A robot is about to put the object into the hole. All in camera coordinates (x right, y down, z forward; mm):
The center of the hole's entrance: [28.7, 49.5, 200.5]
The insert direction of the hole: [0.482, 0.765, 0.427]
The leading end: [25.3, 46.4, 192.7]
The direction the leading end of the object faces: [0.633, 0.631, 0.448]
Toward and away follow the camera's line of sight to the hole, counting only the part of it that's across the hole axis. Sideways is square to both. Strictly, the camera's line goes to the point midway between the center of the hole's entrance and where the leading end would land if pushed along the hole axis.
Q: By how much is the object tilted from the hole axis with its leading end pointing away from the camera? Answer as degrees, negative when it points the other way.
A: 2
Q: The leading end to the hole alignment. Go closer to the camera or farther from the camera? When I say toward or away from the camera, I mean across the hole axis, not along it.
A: farther
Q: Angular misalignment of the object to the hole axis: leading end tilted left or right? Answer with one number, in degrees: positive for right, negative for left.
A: 12
